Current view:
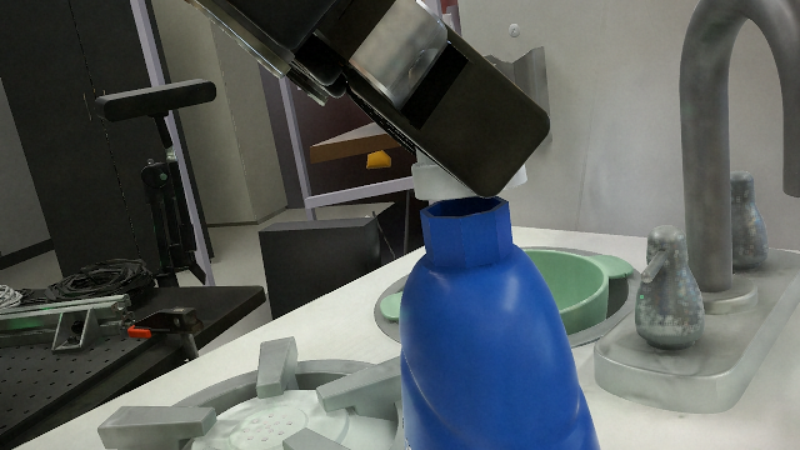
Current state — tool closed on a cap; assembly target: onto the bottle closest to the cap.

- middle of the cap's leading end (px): (471, 190)
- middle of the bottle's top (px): (463, 206)
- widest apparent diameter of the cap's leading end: 113 px
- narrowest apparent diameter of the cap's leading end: 13 px
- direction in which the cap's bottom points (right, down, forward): [0.17, 0.97, 0.15]
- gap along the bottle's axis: 3.1 mm
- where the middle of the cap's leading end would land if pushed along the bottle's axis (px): (472, 203)
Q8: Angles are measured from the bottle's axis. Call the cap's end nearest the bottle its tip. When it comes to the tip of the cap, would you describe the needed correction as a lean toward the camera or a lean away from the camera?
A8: Away
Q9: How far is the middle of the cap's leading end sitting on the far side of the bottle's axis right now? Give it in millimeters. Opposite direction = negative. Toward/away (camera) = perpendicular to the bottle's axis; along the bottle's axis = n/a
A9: 1.1
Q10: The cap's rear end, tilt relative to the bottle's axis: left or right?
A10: left
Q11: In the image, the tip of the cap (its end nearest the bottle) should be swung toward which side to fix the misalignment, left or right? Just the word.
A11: left
